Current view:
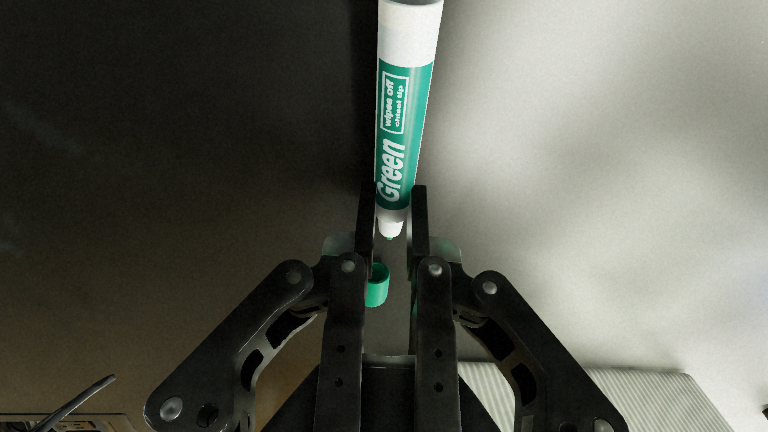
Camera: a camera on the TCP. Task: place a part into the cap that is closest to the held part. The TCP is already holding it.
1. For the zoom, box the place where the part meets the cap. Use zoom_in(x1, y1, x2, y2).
zoom_in(310, 160, 460, 310)
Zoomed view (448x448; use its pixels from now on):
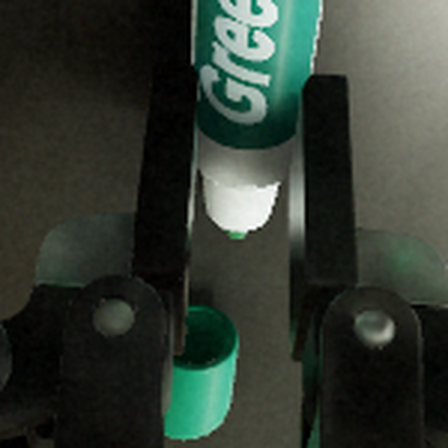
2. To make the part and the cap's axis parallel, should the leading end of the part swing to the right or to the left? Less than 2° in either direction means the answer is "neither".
neither
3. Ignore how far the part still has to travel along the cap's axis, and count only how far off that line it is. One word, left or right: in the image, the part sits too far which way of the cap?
right
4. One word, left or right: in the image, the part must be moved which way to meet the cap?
left
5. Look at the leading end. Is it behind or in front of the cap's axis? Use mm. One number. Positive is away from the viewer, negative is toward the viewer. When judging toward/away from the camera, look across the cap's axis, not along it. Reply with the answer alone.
3.1
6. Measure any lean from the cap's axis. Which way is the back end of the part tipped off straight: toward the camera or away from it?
The back end is tipped toward the camera.
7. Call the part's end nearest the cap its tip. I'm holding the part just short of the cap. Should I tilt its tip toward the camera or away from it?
Toward the camera.
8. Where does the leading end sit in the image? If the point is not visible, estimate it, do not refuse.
[236, 232]
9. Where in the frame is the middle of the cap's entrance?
[195, 335]
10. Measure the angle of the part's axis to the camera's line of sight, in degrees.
39°
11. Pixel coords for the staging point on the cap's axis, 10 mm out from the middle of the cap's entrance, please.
[197, 303]
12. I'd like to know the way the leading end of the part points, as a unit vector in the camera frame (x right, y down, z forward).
[-0.05, 0.67, 0.74]
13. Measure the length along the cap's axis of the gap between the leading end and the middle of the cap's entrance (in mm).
26.7 mm
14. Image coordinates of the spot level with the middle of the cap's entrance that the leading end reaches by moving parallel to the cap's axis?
[225, 325]
